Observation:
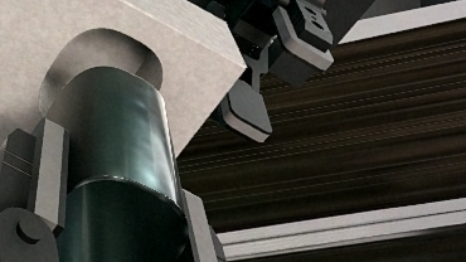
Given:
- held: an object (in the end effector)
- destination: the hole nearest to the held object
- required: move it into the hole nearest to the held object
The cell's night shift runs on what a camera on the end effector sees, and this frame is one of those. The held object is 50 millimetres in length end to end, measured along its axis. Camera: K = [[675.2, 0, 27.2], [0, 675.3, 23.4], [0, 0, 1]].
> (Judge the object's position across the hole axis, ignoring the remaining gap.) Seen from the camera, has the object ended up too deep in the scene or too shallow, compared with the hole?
Too deep
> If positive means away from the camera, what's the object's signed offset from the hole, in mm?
+4.7 mm
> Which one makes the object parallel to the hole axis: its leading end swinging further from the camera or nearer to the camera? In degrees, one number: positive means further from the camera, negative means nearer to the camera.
2
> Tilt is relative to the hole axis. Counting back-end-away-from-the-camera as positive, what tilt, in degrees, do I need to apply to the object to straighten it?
-2 degrees
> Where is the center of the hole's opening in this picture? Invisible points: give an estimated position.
(99, 88)
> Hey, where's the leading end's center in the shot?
(101, 122)
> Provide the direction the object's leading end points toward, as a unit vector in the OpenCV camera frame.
[0.09, -0.42, 0.90]
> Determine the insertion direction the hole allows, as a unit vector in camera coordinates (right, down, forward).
[0.08, -0.40, 0.91]
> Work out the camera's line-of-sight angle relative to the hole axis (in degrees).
29 deg
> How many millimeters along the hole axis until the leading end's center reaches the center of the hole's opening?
11.4 mm
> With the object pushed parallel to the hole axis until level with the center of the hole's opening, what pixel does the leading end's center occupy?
(100, 102)
